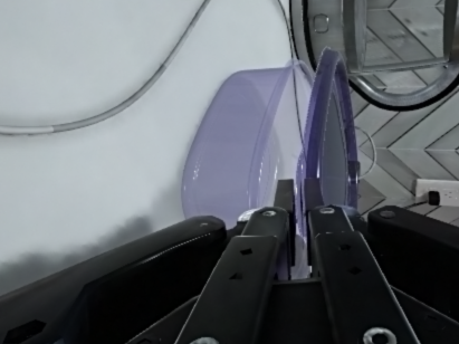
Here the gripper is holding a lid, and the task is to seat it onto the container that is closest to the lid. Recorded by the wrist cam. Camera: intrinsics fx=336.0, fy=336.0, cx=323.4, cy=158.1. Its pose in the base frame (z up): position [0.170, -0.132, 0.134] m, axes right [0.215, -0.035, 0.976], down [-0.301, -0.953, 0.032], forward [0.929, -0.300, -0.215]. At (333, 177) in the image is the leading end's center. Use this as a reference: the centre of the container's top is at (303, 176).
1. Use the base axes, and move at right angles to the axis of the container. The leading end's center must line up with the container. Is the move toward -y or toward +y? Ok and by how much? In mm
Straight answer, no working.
6 mm -y
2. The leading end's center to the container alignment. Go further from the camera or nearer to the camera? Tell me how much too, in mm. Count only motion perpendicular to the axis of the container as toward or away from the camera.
Hard to tell from this view: probably between 8 mm further and 23 mm further. A closer look or another angle would help.
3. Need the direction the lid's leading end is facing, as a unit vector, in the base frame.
[-0.03, -0.05, -1.00]
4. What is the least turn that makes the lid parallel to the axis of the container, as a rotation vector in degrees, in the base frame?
[3, -2, 0]
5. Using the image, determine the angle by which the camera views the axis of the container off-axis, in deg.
74
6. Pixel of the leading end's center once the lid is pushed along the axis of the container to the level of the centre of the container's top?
(298, 176)
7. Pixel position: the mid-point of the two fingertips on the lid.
(296, 199)
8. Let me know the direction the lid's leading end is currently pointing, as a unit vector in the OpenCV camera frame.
[-0.98, 0.03, 0.20]
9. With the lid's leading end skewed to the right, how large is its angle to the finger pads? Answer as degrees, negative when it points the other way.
-74
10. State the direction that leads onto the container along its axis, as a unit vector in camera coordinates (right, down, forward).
[-0.98, -0.03, 0.22]
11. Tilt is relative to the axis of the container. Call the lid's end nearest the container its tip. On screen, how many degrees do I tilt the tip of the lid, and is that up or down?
3°, up
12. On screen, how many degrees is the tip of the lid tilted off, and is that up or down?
3°, down
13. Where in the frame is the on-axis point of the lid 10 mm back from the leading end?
(346, 177)
